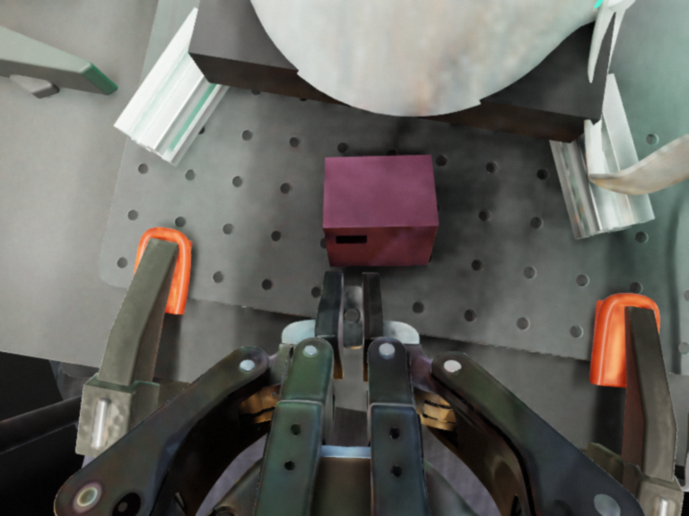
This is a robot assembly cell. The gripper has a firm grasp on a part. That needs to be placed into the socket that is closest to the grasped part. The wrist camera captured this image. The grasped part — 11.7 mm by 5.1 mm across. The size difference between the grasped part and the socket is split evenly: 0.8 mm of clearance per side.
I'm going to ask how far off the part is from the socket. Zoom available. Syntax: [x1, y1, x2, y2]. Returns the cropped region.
[250, 180, 450, 380]
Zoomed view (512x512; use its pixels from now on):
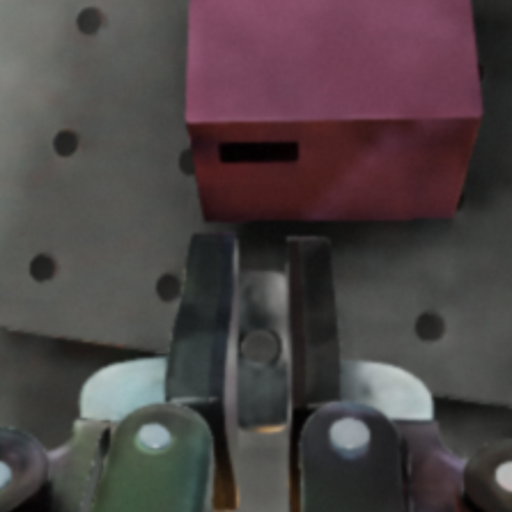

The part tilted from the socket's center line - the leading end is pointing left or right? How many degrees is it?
0°

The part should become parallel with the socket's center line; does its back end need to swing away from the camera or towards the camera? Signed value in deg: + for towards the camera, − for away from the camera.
8

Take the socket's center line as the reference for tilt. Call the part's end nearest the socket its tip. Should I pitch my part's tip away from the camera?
Yes.

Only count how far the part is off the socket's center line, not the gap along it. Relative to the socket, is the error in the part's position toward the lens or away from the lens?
Away from the lens

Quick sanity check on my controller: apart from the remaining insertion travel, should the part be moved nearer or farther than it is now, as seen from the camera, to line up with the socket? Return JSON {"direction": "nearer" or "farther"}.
{"direction": "nearer"}

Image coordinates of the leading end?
(259, 271)

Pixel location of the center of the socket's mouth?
(258, 152)

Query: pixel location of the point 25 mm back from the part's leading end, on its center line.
(260, 427)

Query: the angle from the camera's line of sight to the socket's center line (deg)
60°

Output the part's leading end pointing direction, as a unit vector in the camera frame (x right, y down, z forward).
[0.00, -0.94, 0.33]

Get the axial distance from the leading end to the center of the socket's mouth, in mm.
18.5 mm

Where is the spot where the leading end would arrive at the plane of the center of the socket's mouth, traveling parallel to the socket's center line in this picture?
(259, 171)
